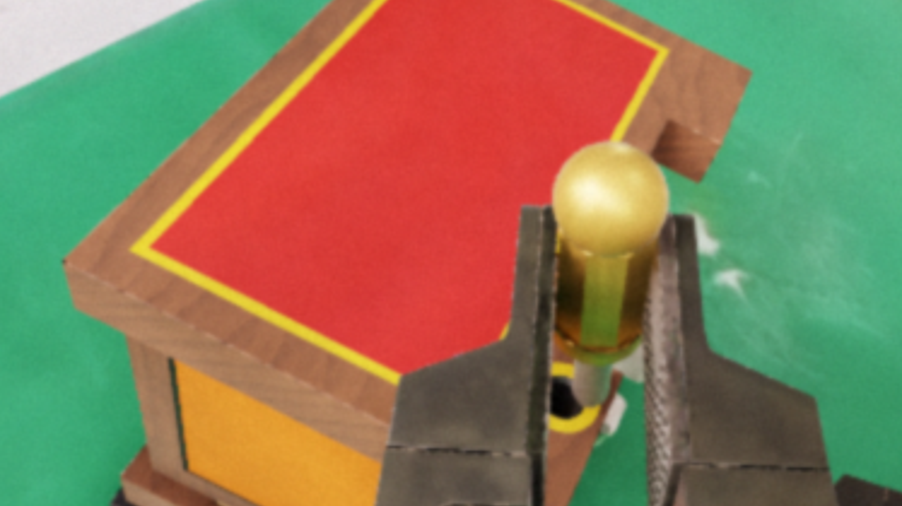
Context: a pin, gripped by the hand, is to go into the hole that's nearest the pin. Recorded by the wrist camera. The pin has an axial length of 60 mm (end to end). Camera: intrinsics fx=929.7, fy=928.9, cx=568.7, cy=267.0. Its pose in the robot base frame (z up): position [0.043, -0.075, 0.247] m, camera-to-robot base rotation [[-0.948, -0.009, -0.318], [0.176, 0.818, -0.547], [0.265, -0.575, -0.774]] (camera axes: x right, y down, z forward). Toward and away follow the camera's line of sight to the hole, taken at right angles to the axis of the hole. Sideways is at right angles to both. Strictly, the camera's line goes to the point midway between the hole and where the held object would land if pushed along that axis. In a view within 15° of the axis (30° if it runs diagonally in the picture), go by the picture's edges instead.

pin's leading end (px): (589, 397)
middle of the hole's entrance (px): (562, 396)
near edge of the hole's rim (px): (553, 413)
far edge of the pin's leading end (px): (595, 385)
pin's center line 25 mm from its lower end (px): (597, 320)
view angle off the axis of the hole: 32.0°
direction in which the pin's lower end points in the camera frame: [-0.03, 0.56, 0.83]
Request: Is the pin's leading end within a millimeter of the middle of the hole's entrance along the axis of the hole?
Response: yes
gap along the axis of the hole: 1.0 mm
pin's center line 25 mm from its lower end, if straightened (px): (637, 318)
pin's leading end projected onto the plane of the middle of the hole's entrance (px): (587, 400)
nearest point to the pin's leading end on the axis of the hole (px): (564, 394)
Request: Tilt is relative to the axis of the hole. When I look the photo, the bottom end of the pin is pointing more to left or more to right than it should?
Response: right
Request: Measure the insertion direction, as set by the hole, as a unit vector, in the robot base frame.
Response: [0.00, 0.00, -1.00]
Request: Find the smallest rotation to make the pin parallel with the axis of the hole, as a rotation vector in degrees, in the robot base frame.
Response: [0, -14, 0]
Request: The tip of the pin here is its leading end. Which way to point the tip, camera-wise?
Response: Toward the camera.
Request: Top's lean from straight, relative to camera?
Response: 8.3° toward the camera.
